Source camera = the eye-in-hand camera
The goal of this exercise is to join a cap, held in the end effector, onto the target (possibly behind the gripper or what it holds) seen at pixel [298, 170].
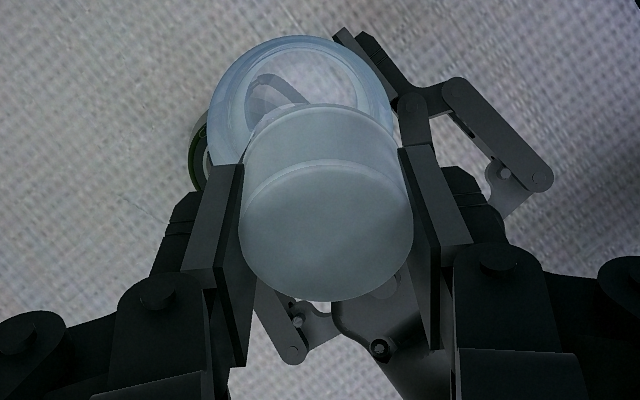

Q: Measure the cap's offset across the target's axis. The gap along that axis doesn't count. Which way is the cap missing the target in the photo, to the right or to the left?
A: It's missing it to the right.
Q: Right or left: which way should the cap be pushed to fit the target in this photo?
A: It should be pushed to the left.
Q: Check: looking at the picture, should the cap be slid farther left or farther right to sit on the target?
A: Farther left
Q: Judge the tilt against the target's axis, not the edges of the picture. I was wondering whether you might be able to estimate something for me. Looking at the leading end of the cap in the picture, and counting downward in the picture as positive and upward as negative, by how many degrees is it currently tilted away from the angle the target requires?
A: -20°
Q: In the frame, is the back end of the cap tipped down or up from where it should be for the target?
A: down
